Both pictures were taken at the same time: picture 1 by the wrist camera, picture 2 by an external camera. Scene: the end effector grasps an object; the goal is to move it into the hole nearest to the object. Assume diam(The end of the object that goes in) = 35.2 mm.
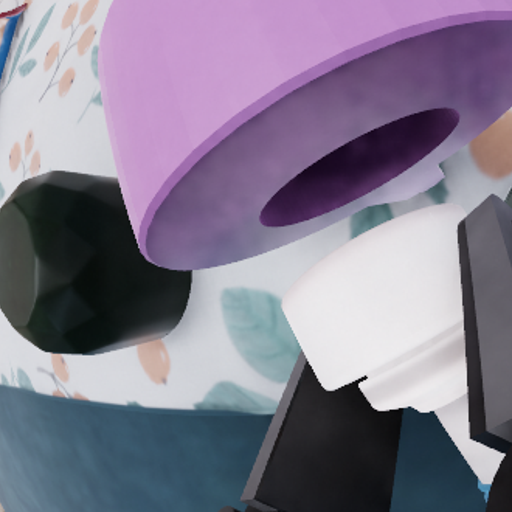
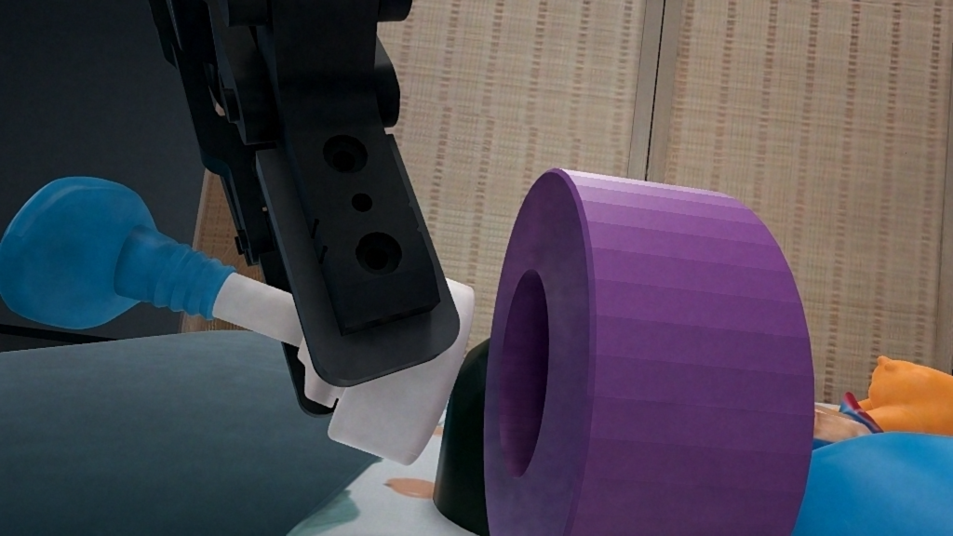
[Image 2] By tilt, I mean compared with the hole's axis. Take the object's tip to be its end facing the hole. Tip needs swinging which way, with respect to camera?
Toward the camera.
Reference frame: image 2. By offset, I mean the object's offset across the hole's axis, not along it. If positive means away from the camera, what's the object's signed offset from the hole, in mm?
+6.5 mm
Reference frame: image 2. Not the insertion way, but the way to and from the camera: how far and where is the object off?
6.5 mm too far from the camera
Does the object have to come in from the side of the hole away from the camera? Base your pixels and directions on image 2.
Yes
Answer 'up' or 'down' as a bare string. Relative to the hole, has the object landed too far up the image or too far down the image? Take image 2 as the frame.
down
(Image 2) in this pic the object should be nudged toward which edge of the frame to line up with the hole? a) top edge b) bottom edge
a
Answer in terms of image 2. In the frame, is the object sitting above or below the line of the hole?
Below
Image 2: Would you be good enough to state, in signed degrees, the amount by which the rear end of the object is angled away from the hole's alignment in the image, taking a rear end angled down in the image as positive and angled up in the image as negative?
-14°
